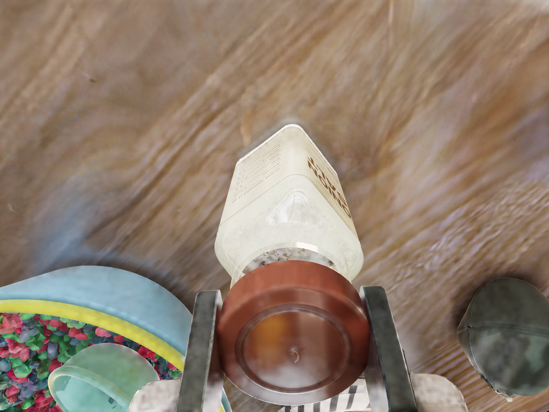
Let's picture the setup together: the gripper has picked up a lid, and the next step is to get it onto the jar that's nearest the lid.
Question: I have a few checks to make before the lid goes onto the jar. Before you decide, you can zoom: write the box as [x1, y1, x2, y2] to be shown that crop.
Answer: [120, 172, 360, 412]
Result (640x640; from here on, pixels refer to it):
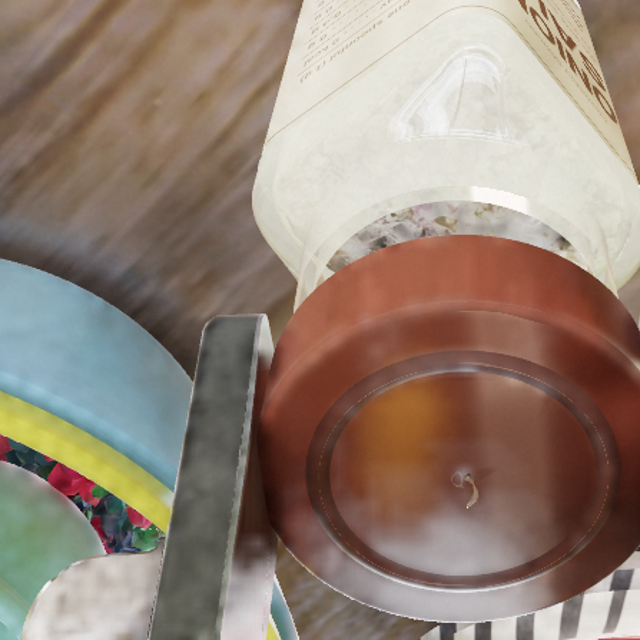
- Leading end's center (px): [459, 398]
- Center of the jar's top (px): [456, 325]
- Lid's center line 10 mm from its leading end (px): [462, 461]
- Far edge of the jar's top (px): [460, 447]
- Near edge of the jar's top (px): [450, 184]
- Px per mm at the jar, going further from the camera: 6.8
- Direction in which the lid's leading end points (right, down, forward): [0.01, -0.43, 0.90]
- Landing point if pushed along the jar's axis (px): [458, 366]
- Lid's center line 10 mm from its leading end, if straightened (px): [462, 462]
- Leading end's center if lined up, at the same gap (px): [457, 355]

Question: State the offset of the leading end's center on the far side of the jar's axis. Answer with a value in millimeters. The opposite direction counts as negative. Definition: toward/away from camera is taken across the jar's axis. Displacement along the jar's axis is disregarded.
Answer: 6.3

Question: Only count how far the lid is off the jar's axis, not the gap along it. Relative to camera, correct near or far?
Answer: Near

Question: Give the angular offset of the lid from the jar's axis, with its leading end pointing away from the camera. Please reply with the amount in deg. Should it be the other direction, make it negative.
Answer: 1
